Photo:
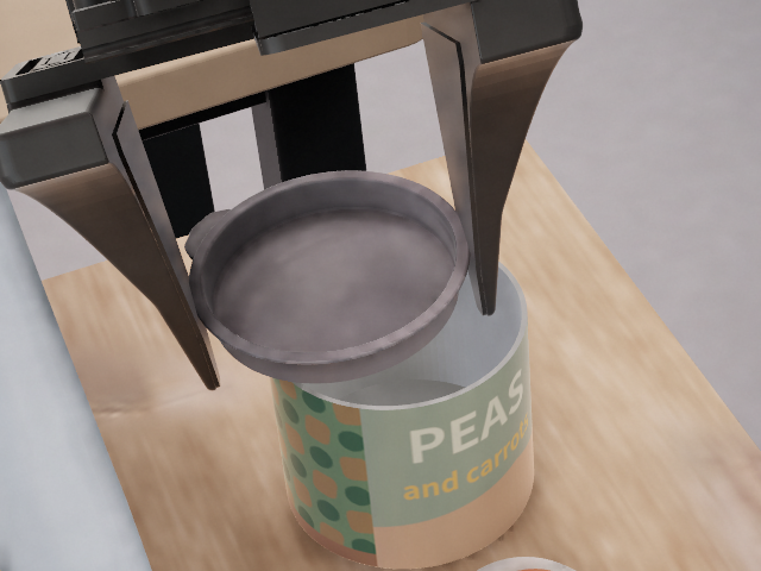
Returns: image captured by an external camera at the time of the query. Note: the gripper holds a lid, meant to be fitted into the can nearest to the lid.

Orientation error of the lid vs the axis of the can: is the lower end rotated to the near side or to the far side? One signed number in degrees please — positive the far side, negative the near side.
1

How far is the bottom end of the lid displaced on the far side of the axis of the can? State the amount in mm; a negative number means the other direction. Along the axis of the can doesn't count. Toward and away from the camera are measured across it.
1.9

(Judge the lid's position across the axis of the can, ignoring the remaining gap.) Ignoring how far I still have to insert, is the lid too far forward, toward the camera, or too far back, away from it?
It's too far back.

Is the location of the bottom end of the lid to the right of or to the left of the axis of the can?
left

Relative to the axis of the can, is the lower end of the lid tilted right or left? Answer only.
right

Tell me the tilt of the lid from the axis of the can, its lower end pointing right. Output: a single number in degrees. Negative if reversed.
3
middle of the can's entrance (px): (394, 318)
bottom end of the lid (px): (334, 294)
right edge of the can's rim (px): (521, 302)
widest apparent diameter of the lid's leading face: 251 px
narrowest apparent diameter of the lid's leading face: 167 px
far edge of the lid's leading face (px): (326, 214)
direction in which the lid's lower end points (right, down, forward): [0.14, 0.73, 0.67]
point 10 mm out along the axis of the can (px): (390, 286)
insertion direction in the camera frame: [0.09, 0.75, 0.65]
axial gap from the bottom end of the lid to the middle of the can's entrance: 8.1 mm
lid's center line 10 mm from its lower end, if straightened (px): (330, 262)
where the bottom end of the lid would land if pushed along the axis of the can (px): (338, 319)
